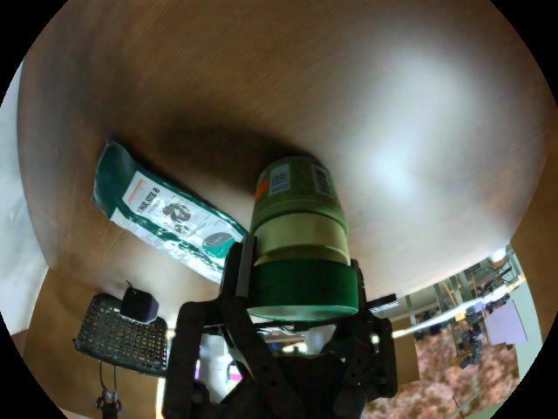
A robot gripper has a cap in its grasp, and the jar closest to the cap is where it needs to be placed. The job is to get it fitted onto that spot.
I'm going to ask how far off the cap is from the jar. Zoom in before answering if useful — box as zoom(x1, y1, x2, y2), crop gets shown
zoom(210, 200, 370, 360)
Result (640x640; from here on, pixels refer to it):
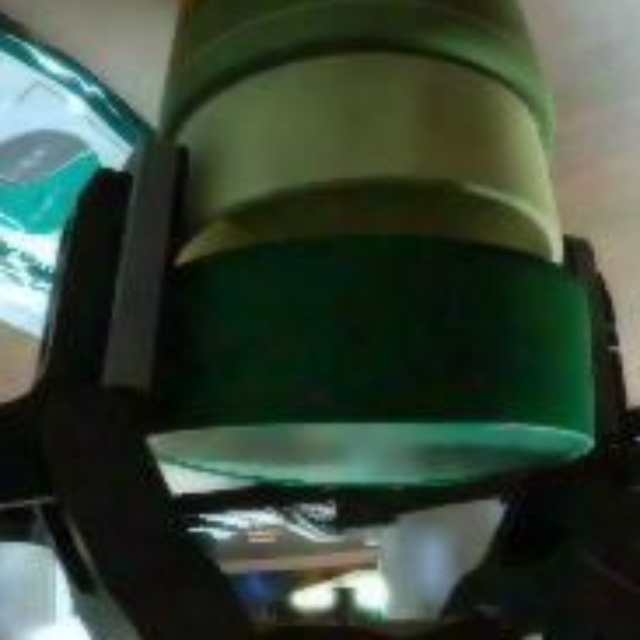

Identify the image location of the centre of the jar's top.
(364,284)

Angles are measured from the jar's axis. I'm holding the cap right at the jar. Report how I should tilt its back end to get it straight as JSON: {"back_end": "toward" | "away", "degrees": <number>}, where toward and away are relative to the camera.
{"back_end": "toward", "degrees": 5}

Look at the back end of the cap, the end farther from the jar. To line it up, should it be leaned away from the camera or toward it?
Toward it

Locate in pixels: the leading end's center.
(365,321)

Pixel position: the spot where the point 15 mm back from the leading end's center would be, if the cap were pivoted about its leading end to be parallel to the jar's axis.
(369,412)

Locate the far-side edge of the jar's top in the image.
(368,354)

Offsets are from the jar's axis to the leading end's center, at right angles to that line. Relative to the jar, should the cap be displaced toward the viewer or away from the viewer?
Toward the viewer

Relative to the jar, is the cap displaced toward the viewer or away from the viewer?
Away from the viewer

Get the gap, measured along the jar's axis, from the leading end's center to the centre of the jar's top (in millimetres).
4

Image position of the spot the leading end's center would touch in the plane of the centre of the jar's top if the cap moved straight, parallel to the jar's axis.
(363,295)

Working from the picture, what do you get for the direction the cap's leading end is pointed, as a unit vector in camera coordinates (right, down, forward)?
[0.05, -0.79, 0.61]
